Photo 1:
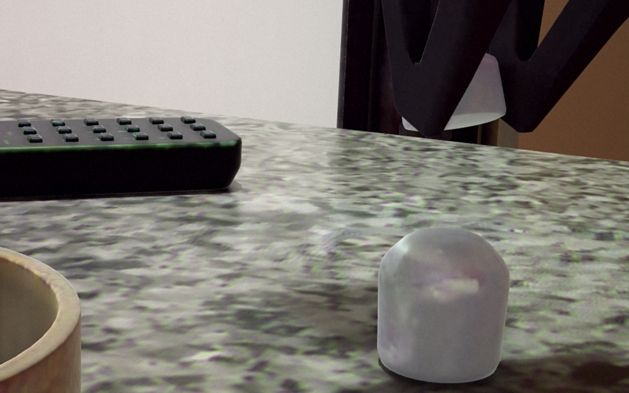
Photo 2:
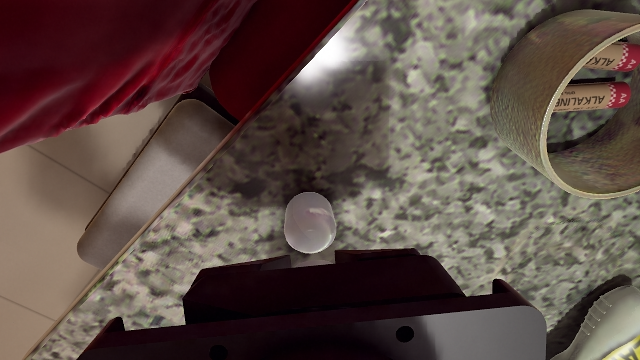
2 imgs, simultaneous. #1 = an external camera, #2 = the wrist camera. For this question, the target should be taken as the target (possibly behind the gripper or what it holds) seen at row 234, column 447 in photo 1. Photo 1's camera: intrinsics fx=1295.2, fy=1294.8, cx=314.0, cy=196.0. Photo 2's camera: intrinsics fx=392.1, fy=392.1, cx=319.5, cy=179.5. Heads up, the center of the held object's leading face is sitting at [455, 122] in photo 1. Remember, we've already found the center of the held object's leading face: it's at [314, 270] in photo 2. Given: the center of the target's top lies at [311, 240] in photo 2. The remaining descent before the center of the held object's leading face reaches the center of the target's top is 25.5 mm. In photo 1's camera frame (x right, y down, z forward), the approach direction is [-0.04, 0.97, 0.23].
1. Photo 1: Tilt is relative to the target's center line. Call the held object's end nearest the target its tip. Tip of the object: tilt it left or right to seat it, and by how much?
Left by 11.8°
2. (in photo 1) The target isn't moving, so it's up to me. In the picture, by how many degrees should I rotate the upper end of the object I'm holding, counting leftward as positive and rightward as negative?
-11.8°
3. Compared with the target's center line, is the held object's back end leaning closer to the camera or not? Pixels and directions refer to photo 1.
no
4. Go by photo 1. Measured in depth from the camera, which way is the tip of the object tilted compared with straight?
Toward the camera
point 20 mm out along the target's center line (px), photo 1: [453, 146]
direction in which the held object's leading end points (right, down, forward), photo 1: [0.13, 0.99, -0.10]
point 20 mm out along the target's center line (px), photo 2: [313, 263]
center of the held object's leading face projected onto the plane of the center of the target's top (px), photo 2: [311, 239]
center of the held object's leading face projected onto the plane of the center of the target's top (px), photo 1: [447, 234]
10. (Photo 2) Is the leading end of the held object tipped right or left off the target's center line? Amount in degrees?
left, 0.2 degrees
